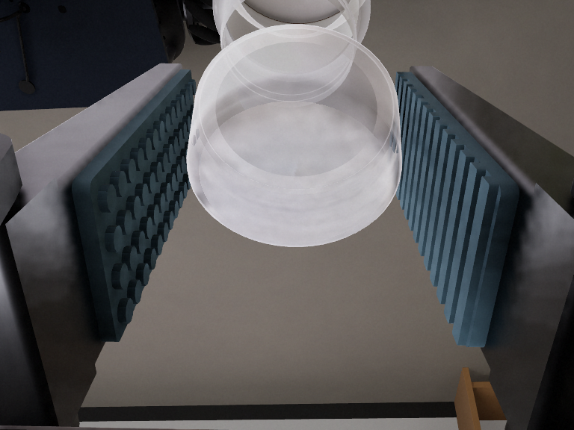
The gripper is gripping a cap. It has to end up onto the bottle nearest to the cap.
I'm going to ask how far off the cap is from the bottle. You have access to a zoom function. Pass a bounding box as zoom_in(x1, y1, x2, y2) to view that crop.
zoom_in(110, 0, 450, 340)
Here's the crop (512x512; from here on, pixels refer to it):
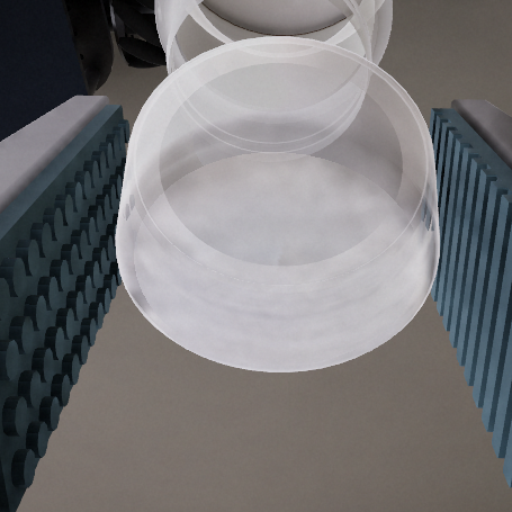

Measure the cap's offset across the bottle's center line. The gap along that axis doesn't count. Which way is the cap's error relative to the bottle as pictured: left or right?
Right

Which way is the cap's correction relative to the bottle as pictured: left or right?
Left

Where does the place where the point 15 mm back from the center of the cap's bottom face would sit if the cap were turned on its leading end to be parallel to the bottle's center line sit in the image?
[276, 247]

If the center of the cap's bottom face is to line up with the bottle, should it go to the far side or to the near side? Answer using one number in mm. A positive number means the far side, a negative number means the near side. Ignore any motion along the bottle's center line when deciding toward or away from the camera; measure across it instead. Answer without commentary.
-0.6

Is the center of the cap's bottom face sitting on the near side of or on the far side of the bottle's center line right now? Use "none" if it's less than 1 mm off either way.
none

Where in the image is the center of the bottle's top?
[268, 69]

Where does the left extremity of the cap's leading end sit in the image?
[129, 166]

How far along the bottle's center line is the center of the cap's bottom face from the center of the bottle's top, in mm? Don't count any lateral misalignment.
27.4 mm

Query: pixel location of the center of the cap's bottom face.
[280, 175]

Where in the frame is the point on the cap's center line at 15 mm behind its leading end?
[277, 245]

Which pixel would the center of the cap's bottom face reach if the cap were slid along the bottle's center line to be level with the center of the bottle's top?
[285, 73]

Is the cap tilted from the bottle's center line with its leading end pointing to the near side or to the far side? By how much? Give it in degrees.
1° to the far side

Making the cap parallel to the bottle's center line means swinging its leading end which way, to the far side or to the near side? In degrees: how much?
1° to the near side

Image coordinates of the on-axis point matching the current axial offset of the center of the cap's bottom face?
[260, 171]

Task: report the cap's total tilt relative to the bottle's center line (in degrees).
1
